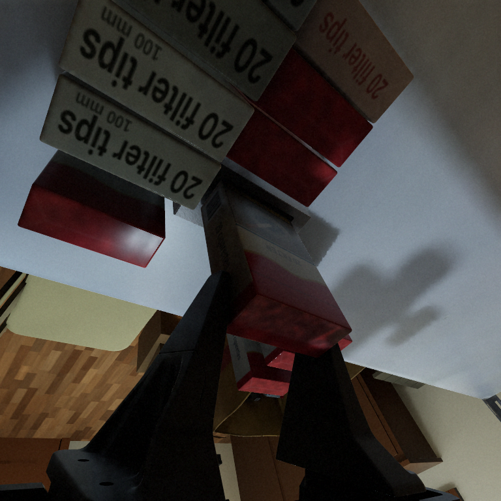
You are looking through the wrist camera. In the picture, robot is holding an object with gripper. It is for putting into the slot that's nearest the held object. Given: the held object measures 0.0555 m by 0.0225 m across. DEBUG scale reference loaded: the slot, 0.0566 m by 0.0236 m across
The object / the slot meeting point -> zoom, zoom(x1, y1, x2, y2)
zoom(120, 140, 340, 360)
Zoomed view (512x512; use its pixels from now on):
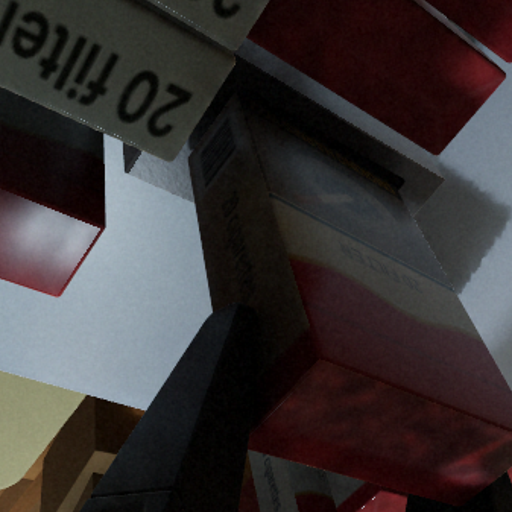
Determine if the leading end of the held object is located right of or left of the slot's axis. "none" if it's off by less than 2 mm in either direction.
left
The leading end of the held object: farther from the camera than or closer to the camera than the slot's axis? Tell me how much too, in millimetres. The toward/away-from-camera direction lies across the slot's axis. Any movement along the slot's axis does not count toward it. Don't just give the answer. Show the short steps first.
Leading end at [296, 173], slot at [306, 171]
Gap along the axis ≈ 2.8 mm
Pushed straight in, it lands at [294, 167]
Its miss has a component of 8.0 px closer to the camera
Scale that way ≈ 3.05 px/mm
Offset = 8.0 / 3.05 = 2.6 mm
Final answer: 2.6 mm closer
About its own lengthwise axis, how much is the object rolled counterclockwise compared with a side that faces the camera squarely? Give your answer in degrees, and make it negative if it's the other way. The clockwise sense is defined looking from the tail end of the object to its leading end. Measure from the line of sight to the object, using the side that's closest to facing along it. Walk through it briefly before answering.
Across its leading end, its midline runs from [272, 203] to [322, 141]
Square to the camera, that would run from [257, 188] to [336, 158]
So it's rolled about 34° counterclockwise
Final answer: 34
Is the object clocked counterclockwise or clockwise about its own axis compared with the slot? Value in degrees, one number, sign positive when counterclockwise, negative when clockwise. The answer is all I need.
-2
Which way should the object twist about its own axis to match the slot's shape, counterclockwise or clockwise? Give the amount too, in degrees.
2° counterclockwise
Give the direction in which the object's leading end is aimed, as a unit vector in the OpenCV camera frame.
[-0.21, -0.63, 0.75]
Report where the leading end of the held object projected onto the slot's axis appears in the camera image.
[308, 176]
